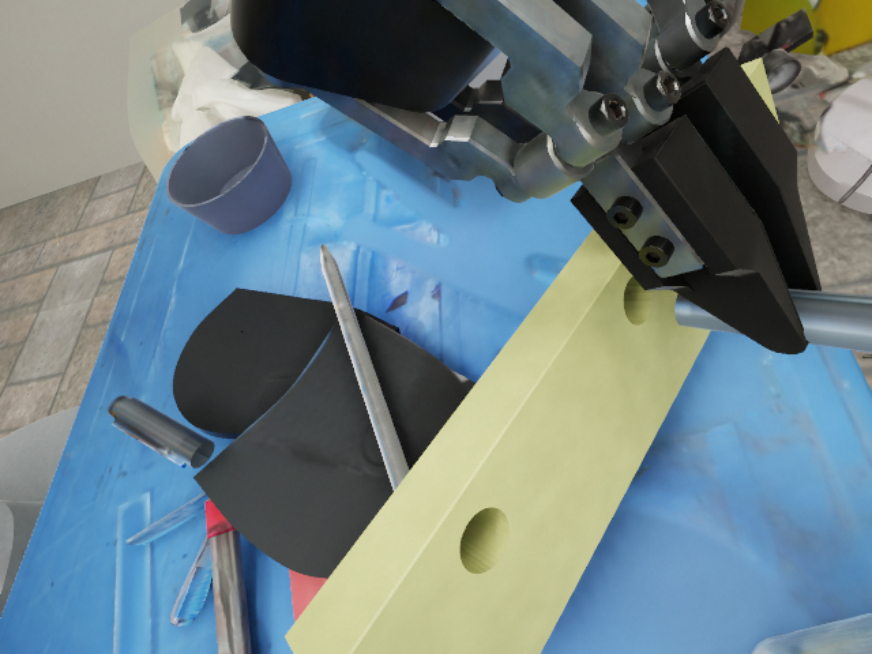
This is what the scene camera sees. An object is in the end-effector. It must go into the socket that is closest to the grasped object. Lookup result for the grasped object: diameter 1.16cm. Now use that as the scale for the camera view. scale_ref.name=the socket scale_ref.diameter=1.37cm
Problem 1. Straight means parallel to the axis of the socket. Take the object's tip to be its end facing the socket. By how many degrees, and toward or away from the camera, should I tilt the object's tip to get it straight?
6 degrees, away from the camera.

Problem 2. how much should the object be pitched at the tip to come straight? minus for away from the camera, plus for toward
-6°

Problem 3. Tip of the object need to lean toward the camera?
No

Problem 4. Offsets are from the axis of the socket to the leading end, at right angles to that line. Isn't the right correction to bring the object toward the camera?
Yes

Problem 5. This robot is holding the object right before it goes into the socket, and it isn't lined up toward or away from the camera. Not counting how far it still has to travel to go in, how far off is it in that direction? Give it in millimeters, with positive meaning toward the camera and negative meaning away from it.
-4 mm

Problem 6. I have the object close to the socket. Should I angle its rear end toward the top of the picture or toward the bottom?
Top

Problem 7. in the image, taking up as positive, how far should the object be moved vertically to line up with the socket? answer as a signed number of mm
+1 mm

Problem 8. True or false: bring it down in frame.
False
